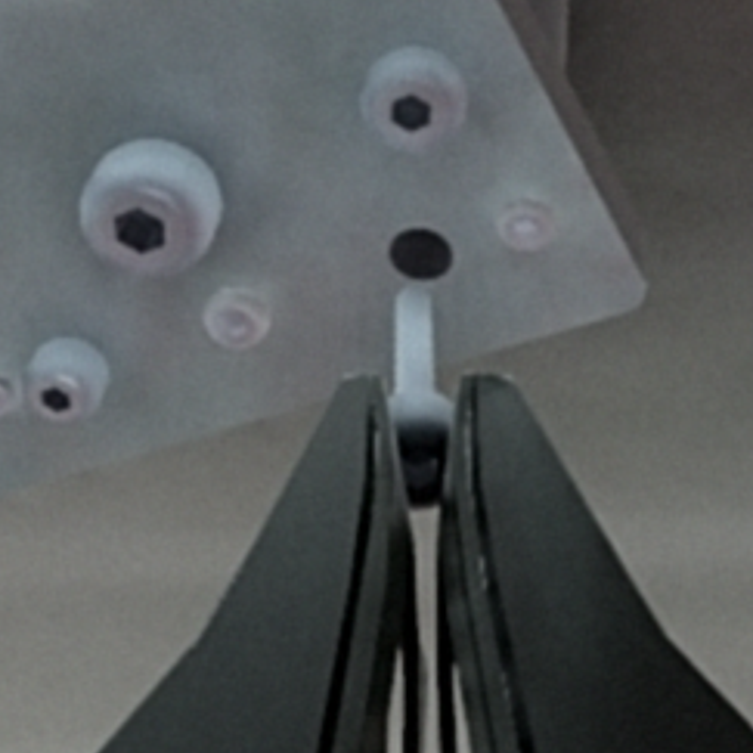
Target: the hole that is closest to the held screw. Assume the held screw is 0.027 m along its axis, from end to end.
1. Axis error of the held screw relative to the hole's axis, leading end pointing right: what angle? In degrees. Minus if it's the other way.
-6
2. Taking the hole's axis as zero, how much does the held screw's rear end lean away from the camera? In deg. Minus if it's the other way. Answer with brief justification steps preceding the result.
If it were straight, the held screw would be seen about 41° from end-on
It's seen about 27° from end-on
Its rear end leans 41 - 27 = 14° towards the camera, so its leading end points away from the camera
Final answer: -14
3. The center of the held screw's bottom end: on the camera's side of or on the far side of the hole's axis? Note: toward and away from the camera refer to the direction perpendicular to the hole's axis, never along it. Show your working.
Leading end at [413, 298], hole at [420, 254]
Gap along the axis ≈ 3.2 mm
Pushed straight in, it lands at [417, 276]
Its miss has a component of 22.6 px away from the camera
Scale that way ≈ 8.22 px/mm
Offset = 22.6 / 8.22 = 2.7 mm
Final answer: Far side
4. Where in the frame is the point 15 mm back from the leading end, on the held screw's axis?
[414, 381]
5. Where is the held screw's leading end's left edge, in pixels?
[395, 295]
